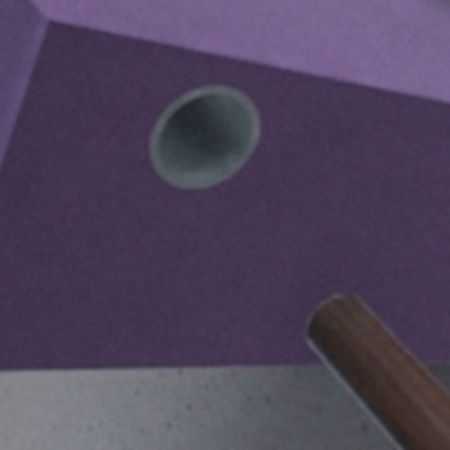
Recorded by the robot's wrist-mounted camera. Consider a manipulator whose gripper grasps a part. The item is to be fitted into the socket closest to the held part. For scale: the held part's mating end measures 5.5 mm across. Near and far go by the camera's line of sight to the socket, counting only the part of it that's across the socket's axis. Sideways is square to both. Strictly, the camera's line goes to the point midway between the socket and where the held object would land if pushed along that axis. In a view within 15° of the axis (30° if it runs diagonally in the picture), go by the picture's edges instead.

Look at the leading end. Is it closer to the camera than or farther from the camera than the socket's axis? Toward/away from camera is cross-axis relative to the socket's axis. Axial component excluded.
Closer
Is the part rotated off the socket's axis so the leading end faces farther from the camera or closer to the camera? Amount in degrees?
Closer, 14 degrees
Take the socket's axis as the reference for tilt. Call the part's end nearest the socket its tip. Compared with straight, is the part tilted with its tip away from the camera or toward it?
It's tilted with its tip toward the camera.
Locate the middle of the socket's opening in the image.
(206, 138)
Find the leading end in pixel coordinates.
(327, 313)
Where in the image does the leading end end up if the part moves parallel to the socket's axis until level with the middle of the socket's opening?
(173, 138)
